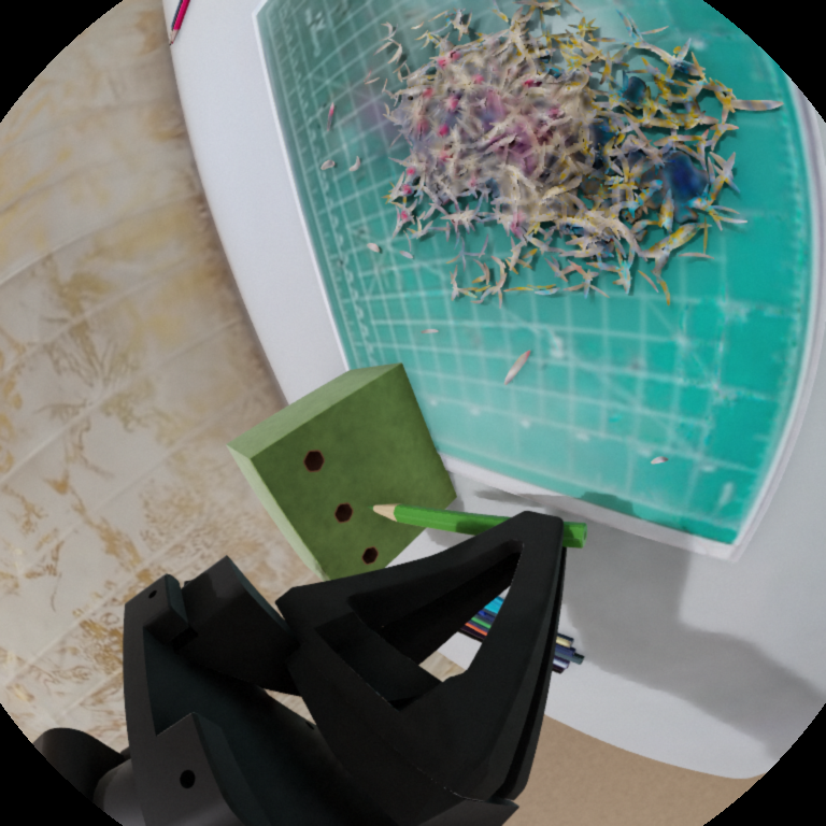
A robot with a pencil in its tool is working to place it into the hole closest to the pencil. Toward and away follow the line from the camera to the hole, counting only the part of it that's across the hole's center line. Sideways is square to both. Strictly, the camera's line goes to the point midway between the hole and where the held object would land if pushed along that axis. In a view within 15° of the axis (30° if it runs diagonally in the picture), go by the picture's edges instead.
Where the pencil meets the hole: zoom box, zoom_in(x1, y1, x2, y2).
zoom_in(320, 450, 430, 560)
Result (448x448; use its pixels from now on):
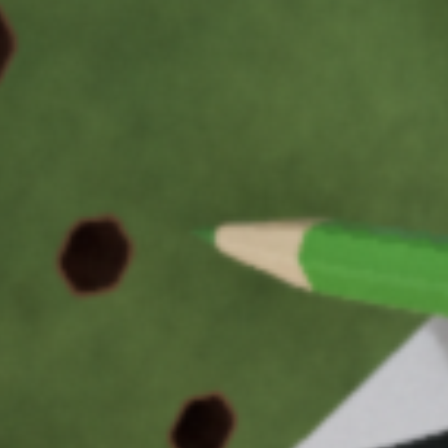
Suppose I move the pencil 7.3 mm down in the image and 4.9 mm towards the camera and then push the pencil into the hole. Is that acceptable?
Not yet. Tilt the pencil's back end 9 degrees down in the image and 4 degrees towards the camera, pivoting on its leading end. Then make that move, and guide it straight in.
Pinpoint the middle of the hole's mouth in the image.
(95, 256)
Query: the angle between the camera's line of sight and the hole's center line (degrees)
34
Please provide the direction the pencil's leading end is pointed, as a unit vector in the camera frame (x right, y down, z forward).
[-0.75, 0.06, 0.65]
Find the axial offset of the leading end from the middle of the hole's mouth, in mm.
8.1
